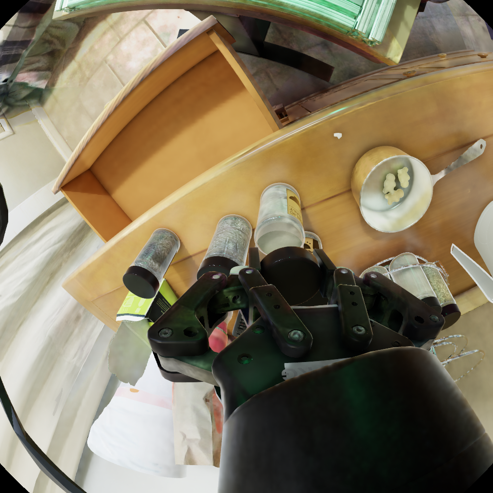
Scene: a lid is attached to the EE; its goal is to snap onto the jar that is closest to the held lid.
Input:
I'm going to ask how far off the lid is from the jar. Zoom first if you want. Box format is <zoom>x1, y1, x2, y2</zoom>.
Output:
<zoom>220, 200, 330, 310</zoom>
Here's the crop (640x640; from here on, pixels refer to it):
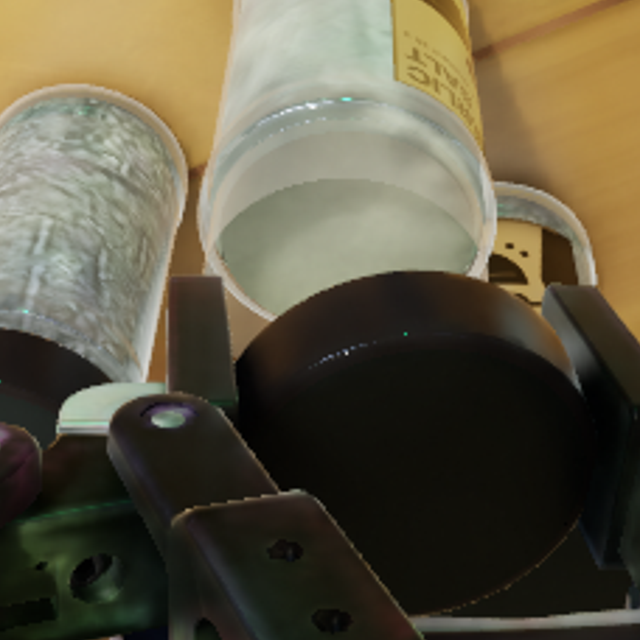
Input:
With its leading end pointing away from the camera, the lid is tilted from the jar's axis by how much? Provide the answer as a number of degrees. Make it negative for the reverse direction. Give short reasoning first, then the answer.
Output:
Leading end at (397, 422)
10 mm back along its center line: (409, 476)
If it were straight, that would be at (397, 483)
The difference has a component of 6.1 px towards the camera
At about 5.71 px/mm, that's 6.1 / 5.71 = 1.1 mm
Its rear end leans asin(1.1 / 10) = 6° that way, so its leading end points away from the camera
Answer: 6
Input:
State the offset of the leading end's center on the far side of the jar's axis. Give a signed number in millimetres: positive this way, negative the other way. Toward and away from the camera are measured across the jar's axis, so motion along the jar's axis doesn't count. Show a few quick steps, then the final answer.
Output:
Leading end at (397, 422), jar at (346, 238)
Gap along the axis ≈ 38.5 mm
Pushed straight on, it lands at (394, 232)
Its miss has a component of 6.1 px towards the camera
Scale that way ≈ 5.47 px/mm
Offset = 6.1 / 5.47 = 1.1 mm
Answer: -1.1
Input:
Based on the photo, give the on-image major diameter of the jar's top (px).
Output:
254
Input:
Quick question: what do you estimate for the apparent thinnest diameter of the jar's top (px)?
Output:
201
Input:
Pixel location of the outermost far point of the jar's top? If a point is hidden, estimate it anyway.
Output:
(347, 334)
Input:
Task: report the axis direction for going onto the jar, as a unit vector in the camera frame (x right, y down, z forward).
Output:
[0.13, -0.63, 0.77]
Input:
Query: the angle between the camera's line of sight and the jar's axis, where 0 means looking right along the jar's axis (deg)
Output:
38
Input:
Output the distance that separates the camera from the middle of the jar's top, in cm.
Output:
19.2 cm
